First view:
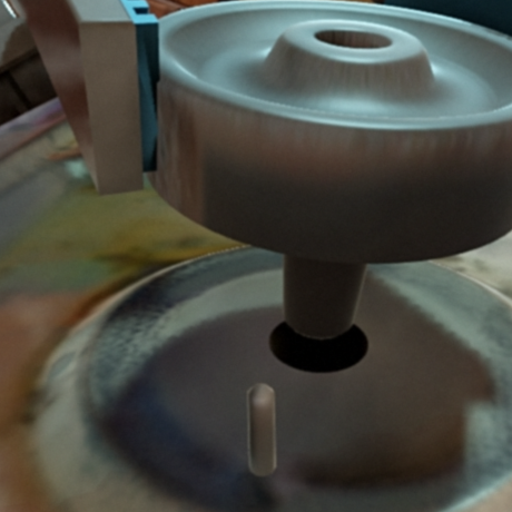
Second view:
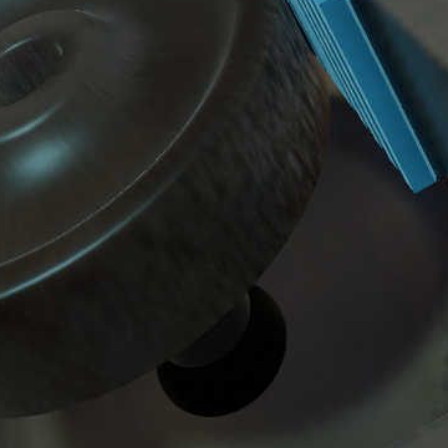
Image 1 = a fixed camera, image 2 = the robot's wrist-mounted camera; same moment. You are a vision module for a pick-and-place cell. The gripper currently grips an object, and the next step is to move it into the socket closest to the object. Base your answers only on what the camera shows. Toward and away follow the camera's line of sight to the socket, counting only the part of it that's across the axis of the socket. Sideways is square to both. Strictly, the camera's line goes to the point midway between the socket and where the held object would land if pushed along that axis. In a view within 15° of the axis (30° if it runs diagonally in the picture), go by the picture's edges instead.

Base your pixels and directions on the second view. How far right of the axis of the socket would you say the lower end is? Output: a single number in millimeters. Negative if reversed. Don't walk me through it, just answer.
0
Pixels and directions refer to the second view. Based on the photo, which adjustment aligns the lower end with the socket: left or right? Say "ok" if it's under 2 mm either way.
ok
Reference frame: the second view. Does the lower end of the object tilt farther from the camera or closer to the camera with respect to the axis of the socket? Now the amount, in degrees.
6.4° closer
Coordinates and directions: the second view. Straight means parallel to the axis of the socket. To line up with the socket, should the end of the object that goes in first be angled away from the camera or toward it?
away
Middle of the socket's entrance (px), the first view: [318, 341]
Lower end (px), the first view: [318, 317]
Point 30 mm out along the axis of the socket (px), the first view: [324, 209]
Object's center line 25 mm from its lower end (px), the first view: [331, 209]
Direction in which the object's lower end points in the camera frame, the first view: [-0.07, 0.77, 0.64]
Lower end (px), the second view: [206, 323]
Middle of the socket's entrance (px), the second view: [220, 345]
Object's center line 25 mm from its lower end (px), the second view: [128, 221]
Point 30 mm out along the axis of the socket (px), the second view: [136, 243]
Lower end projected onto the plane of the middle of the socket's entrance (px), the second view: [222, 342]
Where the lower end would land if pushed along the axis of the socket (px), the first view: [317, 342]
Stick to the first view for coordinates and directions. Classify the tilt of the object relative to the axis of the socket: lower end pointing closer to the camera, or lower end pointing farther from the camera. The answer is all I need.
Farther
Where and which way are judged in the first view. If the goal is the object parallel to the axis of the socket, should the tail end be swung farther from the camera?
Yes
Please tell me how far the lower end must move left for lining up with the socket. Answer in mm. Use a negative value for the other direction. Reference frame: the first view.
0
